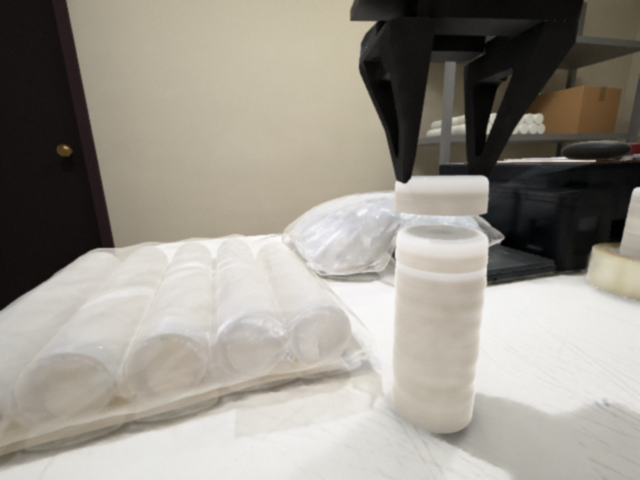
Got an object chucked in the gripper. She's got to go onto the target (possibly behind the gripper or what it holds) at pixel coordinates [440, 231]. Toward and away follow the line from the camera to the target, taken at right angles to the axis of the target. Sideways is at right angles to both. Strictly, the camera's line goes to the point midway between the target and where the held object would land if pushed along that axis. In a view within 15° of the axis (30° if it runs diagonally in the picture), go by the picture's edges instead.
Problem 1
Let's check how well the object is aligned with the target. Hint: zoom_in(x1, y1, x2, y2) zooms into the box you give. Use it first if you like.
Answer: zoom_in(360, 150, 540, 330)
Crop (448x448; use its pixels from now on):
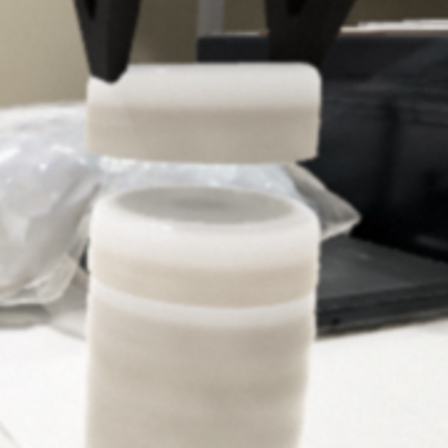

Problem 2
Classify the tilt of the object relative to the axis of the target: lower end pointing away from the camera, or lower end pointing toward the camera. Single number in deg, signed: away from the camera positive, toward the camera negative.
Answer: -2.6

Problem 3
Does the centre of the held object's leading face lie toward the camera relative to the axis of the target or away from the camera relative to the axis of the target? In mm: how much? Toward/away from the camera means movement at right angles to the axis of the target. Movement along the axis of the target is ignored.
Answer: Unclear from this view: probably between 1 mm away and 14 mm away. I'd look again from closer, or from another side.

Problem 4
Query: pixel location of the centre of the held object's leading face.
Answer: (194, 150)

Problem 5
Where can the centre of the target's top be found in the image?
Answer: (201, 202)

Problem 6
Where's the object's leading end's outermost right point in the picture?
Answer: (315, 153)

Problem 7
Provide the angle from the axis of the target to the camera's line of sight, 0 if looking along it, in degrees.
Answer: 77.7°

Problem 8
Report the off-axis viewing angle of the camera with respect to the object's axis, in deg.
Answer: 83.8°

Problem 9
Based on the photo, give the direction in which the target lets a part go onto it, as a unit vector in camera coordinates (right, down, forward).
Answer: [0.03, 0.97, 0.24]

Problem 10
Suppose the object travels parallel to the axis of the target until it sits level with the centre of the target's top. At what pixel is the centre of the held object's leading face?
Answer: (191, 198)

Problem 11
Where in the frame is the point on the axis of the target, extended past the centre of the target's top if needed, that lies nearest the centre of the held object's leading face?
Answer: (204, 153)
